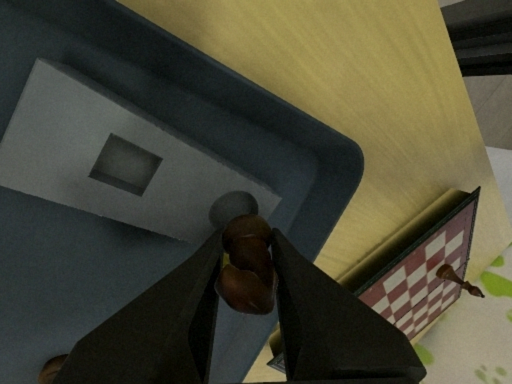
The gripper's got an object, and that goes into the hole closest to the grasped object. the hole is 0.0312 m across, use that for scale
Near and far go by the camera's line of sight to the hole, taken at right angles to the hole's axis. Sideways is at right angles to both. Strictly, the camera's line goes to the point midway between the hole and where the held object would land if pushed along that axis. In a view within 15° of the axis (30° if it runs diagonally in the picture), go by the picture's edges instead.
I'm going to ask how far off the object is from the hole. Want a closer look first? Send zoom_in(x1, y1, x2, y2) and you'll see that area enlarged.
zoom_in(150, 160, 350, 360)
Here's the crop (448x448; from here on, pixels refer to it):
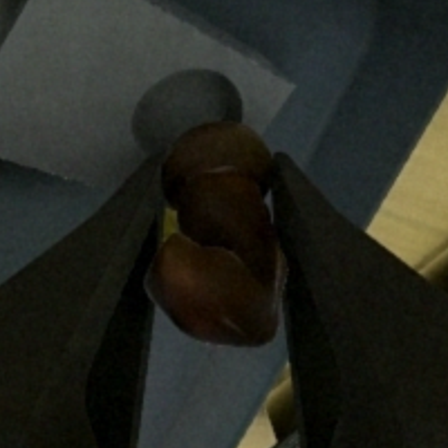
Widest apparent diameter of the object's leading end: 108 px
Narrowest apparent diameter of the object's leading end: 81 px
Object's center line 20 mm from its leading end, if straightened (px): (245,214)
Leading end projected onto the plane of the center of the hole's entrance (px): (203,141)
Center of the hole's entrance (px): (189,121)
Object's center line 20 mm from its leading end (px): (226,223)

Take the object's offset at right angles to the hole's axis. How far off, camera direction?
8 mm too far from the camera.

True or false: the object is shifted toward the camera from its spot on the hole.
False
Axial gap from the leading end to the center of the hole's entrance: 10 mm
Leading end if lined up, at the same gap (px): (201,142)

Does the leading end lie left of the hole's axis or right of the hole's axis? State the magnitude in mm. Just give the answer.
1 mm right
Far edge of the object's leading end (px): (235,197)

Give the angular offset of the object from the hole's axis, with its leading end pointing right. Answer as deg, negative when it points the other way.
13

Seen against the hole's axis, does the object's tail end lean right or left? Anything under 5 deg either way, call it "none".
Left
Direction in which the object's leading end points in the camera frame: [-0.16, -0.50, 0.85]
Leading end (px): (215,163)
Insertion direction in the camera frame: [-0.37, -0.41, 0.83]
